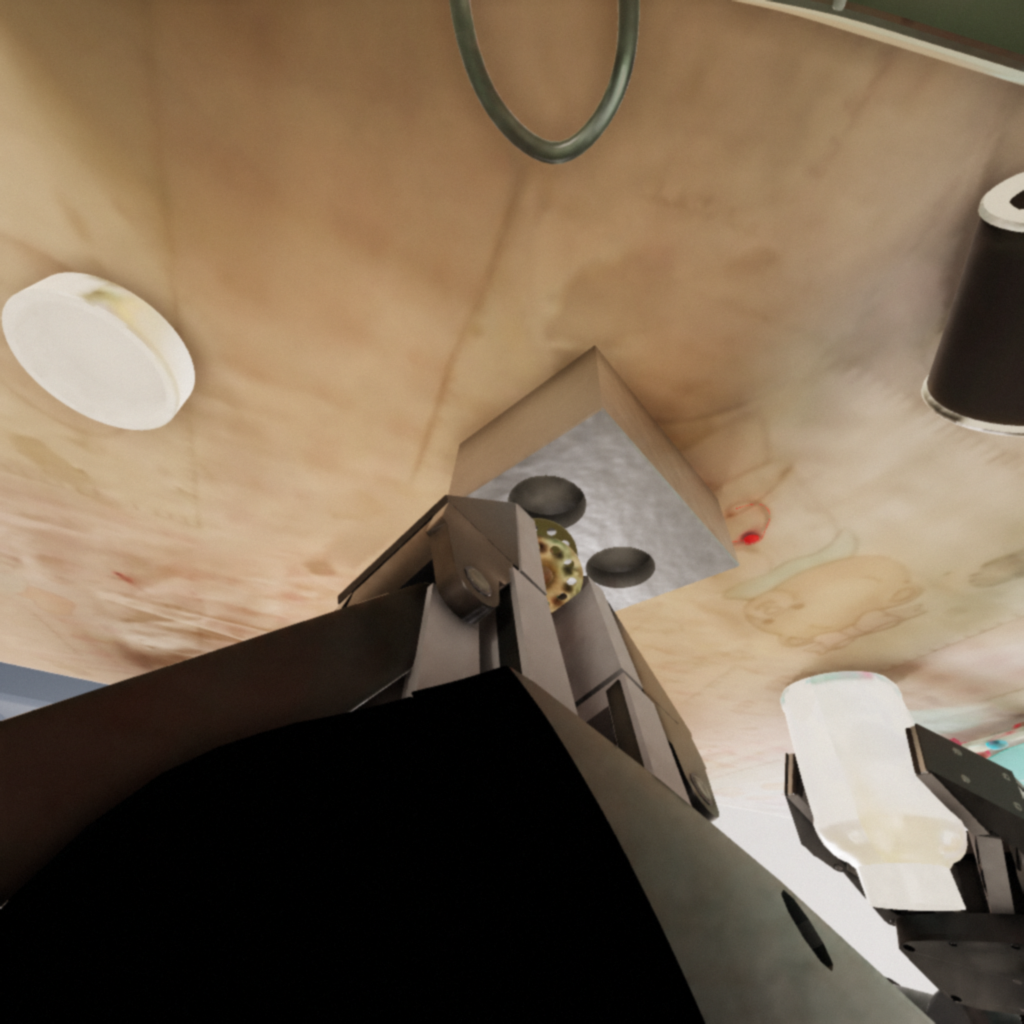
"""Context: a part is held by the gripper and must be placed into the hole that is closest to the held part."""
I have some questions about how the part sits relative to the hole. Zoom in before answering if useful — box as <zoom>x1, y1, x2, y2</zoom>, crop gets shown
<zoom>460, 430, 670, 640</zoom>
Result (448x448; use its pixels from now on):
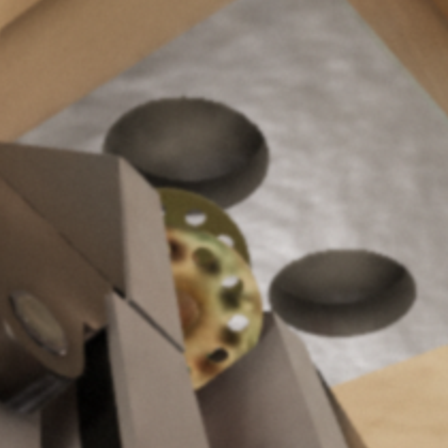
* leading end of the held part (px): (166, 266)
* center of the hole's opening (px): (185, 159)
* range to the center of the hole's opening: 13.3 cm
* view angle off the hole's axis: 45.8°
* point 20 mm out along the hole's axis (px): (182, 280)
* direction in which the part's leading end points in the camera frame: [0.05, -0.36, 0.93]
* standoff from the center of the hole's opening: 18.1 mm
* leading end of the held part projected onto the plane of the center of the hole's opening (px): (169, 158)
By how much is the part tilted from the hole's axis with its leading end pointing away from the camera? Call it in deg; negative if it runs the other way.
25.4
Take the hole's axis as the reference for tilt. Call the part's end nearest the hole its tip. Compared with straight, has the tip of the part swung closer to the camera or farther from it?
farther
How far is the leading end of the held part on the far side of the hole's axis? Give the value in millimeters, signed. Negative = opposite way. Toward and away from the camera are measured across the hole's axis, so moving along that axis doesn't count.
-0.1
